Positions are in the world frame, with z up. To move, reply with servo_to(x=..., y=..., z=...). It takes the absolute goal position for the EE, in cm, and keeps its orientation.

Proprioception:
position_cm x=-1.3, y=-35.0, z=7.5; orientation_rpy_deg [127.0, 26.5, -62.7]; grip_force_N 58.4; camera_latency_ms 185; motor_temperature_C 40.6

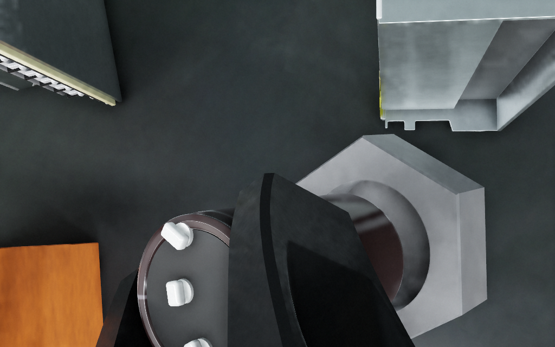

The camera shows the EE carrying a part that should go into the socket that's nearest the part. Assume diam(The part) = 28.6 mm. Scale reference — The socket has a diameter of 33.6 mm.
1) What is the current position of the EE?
x=-1.3, y=-35.0, z=7.5
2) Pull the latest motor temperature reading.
40.6 C
